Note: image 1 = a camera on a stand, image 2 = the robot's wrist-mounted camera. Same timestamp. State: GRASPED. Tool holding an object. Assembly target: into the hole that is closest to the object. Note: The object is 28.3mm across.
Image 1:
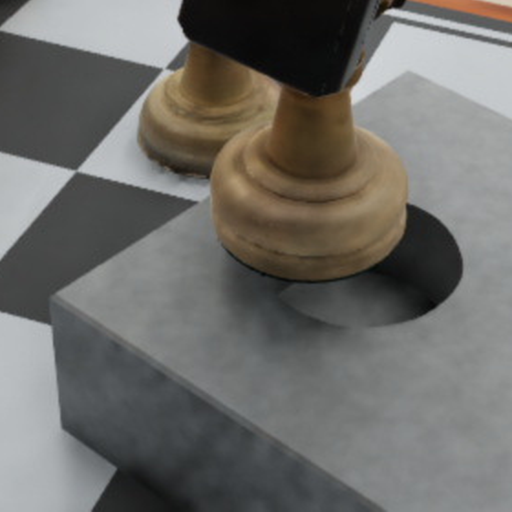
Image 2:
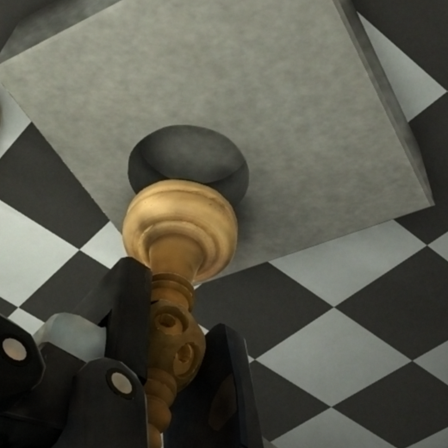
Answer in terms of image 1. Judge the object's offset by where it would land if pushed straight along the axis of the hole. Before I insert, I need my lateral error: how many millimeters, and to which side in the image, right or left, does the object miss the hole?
8.0 mm, left
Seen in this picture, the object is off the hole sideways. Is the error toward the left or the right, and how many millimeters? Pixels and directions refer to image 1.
Toward the left, 8.0 mm
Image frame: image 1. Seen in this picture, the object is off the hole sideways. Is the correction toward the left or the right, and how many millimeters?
Toward the right, 8.0 mm
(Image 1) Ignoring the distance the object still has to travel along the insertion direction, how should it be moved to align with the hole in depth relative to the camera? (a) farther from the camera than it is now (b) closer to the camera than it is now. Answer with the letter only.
a
